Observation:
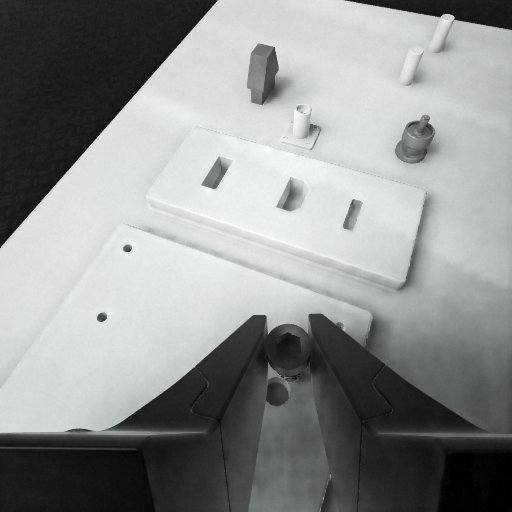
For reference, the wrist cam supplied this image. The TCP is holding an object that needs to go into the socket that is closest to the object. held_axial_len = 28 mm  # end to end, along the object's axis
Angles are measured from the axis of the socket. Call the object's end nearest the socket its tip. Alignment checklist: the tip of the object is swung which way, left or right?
right
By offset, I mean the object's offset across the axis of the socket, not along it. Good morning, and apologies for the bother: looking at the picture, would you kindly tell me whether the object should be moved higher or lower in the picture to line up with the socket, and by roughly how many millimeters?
Lower, by 7 mm
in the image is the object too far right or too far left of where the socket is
too far right
